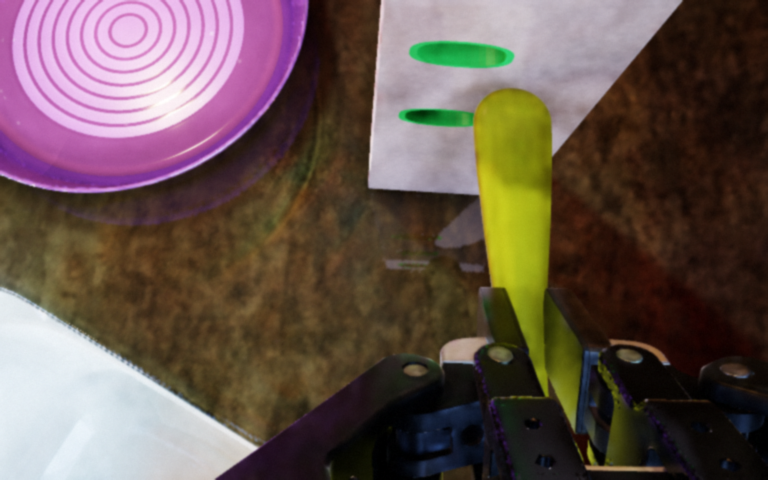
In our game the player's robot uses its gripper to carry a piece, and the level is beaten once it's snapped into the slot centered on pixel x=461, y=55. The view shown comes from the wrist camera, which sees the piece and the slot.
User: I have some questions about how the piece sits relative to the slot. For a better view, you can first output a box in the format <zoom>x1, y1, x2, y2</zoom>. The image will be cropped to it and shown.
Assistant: <zoom>290, 20, 710, 440</zoom>
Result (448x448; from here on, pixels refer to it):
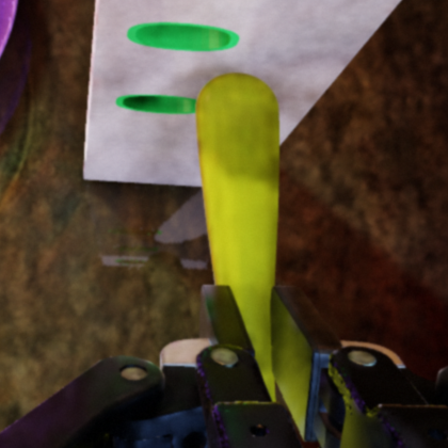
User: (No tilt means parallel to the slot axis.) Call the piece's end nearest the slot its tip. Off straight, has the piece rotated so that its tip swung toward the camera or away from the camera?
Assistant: Toward the camera
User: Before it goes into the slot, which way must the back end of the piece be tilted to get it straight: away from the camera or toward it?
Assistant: The back end must be tilted 7° toward the camera.
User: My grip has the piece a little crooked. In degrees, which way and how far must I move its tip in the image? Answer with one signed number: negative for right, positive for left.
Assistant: -2°
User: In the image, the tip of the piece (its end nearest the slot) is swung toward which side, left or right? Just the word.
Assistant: left
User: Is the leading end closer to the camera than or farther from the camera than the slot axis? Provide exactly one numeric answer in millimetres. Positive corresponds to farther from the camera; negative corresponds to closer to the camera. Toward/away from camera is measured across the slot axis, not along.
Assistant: 13
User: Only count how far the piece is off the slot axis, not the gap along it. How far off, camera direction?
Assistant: 13 mm too far from the camera.
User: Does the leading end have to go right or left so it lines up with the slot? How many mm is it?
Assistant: 14 mm left
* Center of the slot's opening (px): (183, 37)
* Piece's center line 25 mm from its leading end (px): (238, 161)
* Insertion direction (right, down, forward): [0.05, -0.97, 0.25]
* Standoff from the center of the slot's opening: 4 mm
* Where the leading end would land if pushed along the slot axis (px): (235, 60)
